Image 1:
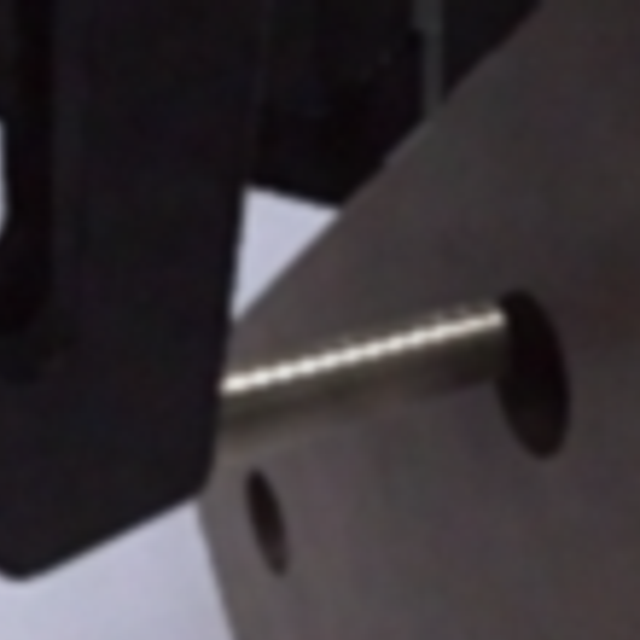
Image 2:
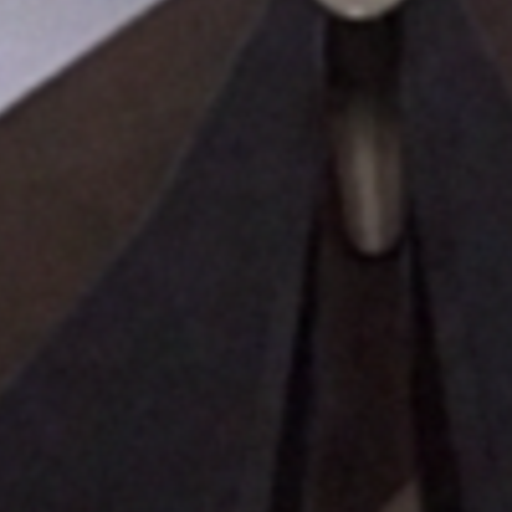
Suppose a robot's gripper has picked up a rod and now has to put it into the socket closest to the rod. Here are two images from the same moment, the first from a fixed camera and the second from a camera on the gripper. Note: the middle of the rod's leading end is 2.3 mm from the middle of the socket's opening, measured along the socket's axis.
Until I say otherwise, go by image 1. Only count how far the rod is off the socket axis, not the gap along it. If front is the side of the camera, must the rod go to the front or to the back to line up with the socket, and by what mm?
To the back, 2 mm.
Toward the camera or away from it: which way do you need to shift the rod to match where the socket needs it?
Away
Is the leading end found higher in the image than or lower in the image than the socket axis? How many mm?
Higher, 3 mm
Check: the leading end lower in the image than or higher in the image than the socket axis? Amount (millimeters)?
Higher, 3 mm
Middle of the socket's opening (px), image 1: (528, 375)
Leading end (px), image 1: (495, 337)
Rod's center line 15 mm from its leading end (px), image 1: (276, 399)
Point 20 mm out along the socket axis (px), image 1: (243, 458)
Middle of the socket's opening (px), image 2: (372, 197)
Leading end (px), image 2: (373, 223)
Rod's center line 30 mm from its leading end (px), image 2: (364, 42)
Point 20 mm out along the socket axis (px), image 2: (361, 86)
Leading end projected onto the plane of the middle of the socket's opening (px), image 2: (374, 235)
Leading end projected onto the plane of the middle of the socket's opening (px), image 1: (528, 327)
